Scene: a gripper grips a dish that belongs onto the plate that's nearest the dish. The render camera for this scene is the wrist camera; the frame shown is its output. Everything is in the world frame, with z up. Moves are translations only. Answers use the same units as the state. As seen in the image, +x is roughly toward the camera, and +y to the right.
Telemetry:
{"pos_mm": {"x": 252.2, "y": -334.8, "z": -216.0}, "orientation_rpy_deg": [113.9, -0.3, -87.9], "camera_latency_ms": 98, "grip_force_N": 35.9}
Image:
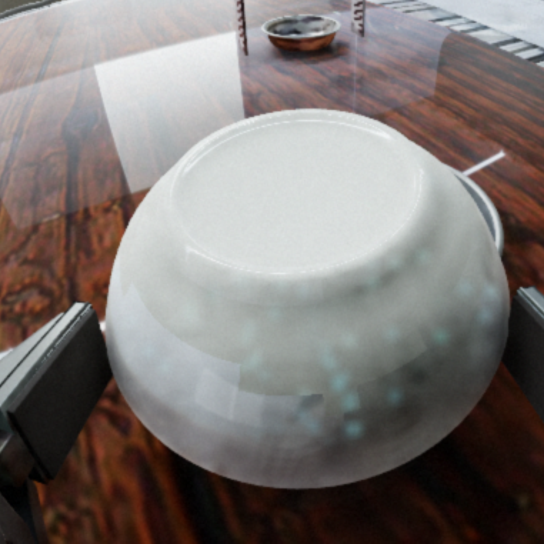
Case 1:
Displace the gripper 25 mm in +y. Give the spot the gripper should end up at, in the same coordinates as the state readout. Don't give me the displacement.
{"x": 252.2, "y": -309.8, "z": -216.0}
